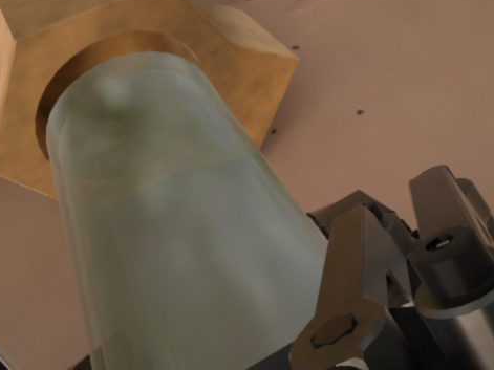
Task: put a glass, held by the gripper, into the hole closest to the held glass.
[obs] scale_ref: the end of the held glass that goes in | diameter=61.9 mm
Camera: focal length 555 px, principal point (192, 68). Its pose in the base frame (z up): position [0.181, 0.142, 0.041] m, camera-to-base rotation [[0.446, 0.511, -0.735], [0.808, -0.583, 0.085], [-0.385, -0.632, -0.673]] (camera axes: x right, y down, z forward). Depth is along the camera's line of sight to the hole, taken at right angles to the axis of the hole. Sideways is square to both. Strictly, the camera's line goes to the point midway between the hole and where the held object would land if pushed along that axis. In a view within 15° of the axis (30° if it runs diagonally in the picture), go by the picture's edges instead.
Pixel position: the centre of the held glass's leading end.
(133, 123)
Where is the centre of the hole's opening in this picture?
(125, 110)
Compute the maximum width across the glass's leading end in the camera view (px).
175
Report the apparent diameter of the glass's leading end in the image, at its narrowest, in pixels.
124
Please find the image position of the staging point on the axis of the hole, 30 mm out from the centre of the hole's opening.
(159, 163)
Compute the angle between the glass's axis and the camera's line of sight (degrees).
44
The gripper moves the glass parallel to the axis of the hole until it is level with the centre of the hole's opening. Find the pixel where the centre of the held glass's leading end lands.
(125, 111)
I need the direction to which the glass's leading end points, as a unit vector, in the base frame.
[-1.00, 0.10, 0.00]
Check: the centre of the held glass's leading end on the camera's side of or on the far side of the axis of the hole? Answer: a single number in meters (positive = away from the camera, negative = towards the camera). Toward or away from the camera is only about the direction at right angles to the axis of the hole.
0.000
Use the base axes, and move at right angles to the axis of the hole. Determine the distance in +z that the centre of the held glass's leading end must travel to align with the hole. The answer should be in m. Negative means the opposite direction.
0.000
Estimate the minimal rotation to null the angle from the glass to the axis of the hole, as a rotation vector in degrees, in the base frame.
[0, 0, 6]
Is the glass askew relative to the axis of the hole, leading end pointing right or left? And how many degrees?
6° right
